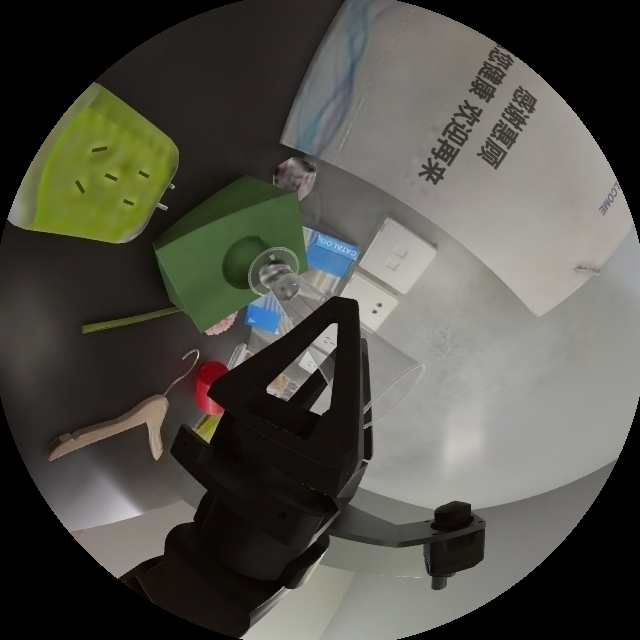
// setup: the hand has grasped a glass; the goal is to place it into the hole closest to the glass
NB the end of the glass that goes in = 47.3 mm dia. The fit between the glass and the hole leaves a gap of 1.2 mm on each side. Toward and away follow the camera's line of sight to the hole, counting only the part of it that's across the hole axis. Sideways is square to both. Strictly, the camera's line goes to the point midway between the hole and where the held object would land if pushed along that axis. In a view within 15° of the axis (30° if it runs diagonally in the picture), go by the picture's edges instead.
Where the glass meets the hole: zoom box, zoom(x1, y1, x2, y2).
zoom(150, 160, 500, 510)
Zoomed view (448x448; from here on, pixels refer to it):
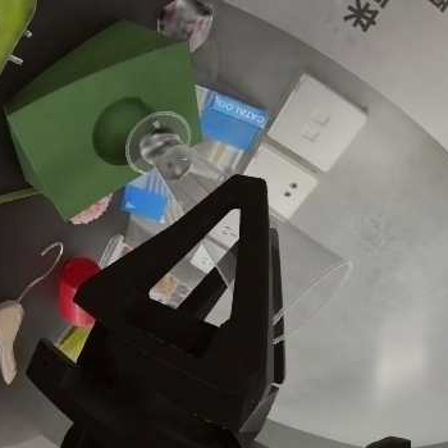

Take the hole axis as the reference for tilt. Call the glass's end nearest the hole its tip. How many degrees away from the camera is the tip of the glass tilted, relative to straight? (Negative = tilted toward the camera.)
4°

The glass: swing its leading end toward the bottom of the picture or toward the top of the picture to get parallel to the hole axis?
Down

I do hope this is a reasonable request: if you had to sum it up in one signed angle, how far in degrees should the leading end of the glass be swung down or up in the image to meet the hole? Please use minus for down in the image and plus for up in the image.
-8°

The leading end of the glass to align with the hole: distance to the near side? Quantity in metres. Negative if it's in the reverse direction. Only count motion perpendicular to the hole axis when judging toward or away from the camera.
0.0151

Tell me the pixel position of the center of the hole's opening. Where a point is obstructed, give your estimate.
(126, 132)

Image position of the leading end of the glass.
(159, 144)

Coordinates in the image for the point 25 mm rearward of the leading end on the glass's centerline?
(175, 161)

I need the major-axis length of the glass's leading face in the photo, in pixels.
71

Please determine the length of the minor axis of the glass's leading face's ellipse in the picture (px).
57

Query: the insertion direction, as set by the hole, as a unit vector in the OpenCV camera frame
[-0.66, -0.49, 0.57]

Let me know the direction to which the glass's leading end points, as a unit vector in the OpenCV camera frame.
[-0.54, -0.58, 0.61]

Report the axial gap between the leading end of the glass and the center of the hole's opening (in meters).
0.0179
